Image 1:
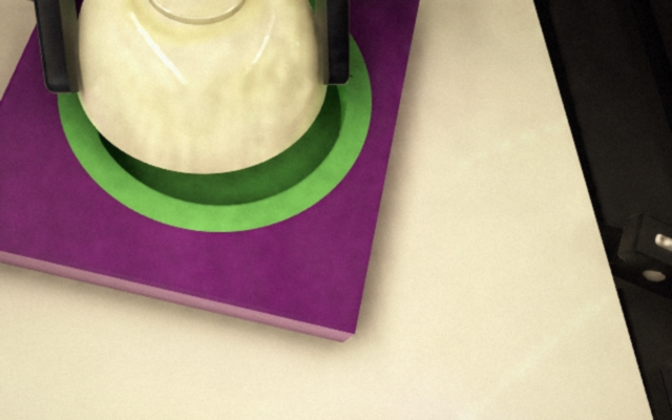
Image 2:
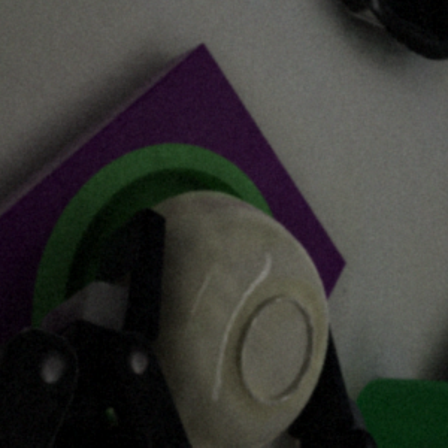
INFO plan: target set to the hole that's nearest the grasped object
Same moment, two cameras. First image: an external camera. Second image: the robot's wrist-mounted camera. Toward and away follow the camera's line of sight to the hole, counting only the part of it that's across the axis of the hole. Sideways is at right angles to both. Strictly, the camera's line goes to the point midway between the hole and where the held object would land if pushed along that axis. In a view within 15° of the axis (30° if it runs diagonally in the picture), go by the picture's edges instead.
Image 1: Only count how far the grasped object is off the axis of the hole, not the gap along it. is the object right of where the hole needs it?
no

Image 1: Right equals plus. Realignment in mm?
4.8 mm

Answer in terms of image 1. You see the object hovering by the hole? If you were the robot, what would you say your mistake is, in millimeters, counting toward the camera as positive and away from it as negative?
-4.1 mm

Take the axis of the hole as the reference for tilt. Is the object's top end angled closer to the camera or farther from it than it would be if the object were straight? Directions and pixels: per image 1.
It's angled farther from the camera.

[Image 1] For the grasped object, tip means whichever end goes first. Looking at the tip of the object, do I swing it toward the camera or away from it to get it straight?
Away

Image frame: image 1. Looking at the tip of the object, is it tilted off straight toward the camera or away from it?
Toward
